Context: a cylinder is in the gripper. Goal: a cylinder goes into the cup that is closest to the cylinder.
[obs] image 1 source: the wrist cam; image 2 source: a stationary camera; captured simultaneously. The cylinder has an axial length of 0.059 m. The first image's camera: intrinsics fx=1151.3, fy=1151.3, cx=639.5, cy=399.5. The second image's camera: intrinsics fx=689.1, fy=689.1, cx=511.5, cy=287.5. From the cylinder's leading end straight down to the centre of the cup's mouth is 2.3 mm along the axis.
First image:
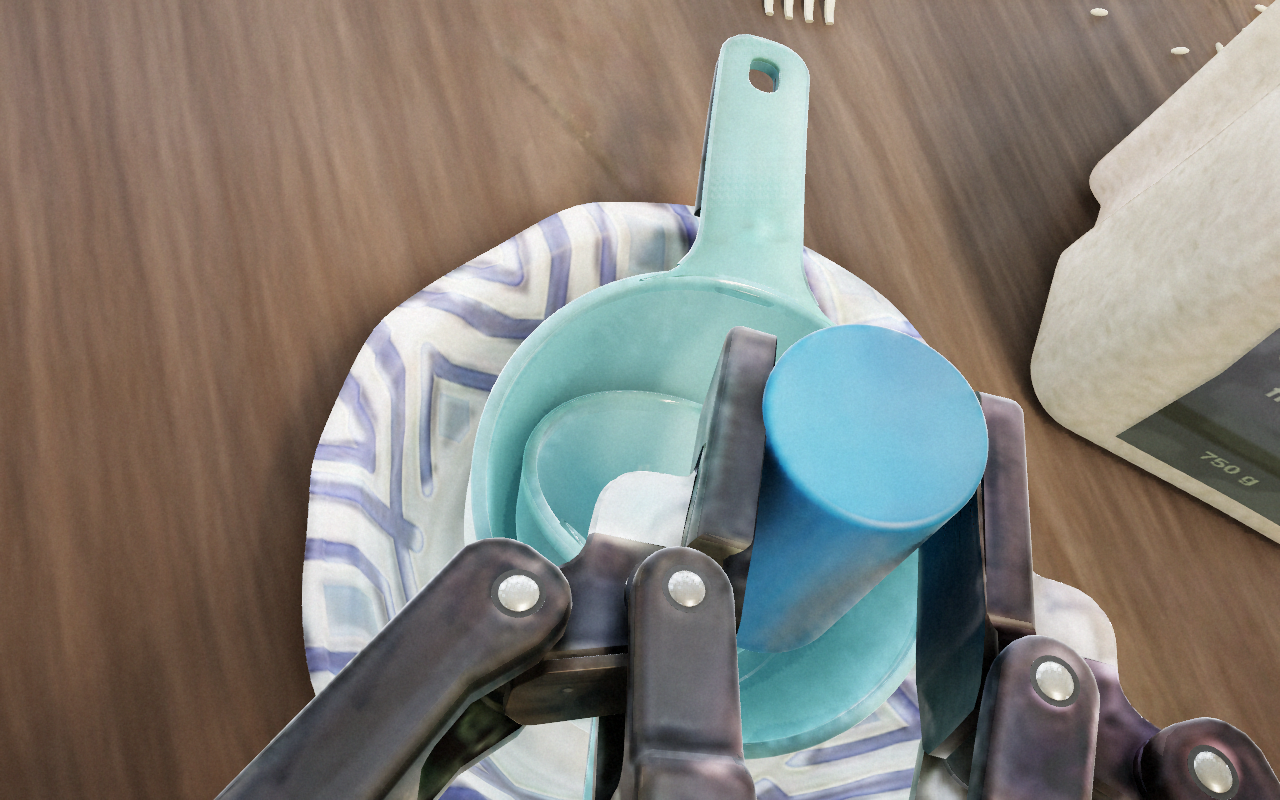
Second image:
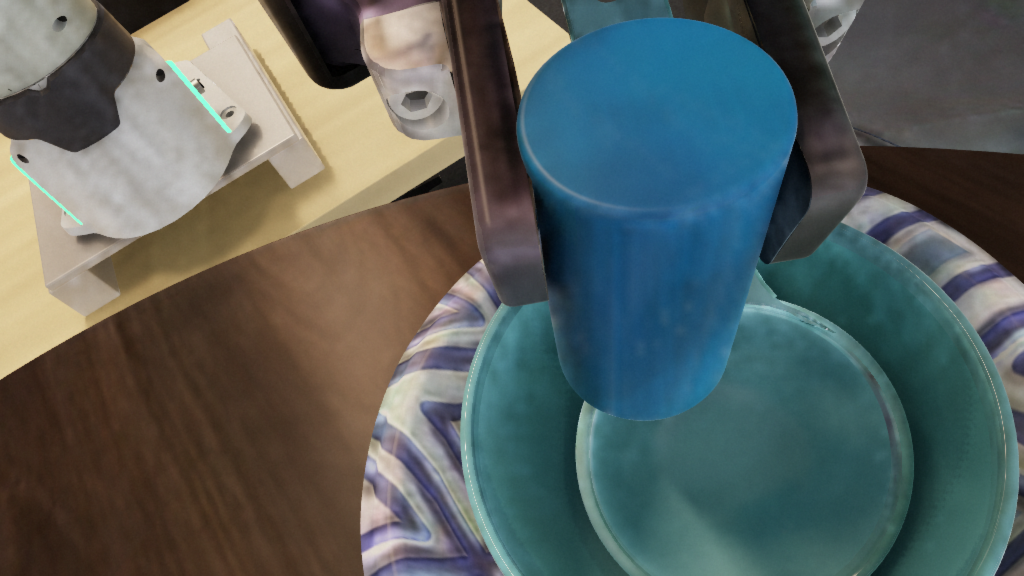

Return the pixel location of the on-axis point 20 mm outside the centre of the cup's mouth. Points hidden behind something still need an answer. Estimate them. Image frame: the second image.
[702, 348]
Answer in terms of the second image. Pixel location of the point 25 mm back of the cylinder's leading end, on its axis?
[643, 272]
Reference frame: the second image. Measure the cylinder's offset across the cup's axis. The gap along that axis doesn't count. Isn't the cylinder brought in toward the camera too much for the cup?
No
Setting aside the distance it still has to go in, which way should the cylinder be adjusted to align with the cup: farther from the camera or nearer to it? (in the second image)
Nearer
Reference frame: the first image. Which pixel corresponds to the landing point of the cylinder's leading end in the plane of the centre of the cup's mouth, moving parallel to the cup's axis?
[756, 572]
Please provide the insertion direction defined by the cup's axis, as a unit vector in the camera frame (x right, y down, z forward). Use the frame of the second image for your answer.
[0.25, 0.53, 0.81]
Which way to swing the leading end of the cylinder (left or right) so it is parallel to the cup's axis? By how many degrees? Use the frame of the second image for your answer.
right, 7°
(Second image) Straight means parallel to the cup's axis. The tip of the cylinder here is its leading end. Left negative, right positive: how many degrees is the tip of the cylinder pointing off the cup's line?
-7°
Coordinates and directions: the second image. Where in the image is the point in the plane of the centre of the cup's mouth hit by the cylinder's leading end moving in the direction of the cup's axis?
[642, 349]
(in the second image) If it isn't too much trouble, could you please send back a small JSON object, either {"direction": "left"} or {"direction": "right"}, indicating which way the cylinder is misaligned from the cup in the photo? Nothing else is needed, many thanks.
{"direction": "left"}
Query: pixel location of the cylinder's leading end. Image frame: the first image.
[761, 569]
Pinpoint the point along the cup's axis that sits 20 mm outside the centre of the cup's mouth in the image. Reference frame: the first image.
[765, 457]
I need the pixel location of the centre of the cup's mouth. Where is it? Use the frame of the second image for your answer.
[705, 401]
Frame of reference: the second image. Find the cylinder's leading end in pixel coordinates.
[640, 344]
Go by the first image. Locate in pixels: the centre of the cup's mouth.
[725, 493]
